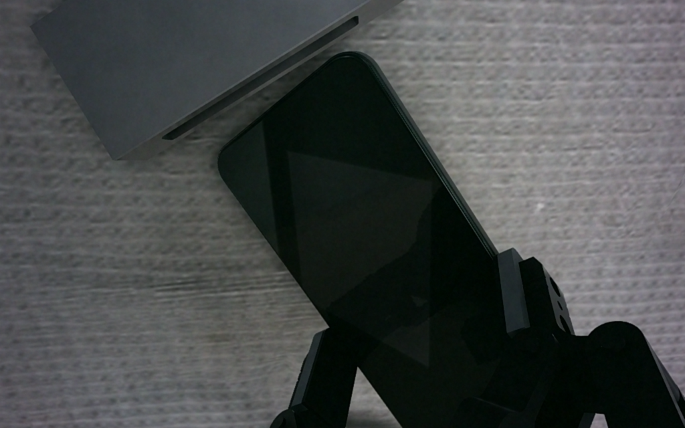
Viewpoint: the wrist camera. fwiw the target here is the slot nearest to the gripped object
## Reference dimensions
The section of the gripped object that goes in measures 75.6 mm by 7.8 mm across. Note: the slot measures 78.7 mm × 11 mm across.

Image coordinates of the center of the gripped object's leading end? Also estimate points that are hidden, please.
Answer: (275, 103)
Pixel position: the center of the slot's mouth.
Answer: (259, 81)
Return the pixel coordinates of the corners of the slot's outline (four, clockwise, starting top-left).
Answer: (159, 138), (358, 13), (358, 24), (172, 140)
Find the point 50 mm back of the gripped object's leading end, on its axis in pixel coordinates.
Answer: (354, 217)
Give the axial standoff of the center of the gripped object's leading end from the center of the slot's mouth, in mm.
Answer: 8.4 mm
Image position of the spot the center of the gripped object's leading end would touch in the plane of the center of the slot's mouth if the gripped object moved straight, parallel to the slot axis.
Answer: (263, 83)
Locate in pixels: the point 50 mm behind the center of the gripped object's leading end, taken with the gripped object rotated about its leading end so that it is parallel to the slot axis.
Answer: (346, 224)
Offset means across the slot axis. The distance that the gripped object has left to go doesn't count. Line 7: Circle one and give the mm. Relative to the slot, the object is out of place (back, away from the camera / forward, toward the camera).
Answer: Back, away from the camera, 4.9 mm
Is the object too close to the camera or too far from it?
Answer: Too far
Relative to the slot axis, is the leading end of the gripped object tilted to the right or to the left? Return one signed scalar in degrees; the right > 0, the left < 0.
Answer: -4.5
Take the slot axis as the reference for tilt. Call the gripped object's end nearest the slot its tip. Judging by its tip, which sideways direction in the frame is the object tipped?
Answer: Left
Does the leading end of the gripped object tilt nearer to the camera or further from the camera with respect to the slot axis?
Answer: nearer
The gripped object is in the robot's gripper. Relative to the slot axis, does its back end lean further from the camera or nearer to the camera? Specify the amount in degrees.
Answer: further, 4.2°
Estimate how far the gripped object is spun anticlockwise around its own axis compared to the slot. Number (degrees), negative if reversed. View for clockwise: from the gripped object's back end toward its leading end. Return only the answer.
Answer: 22.4
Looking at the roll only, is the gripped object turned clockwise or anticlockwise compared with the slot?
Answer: anticlockwise
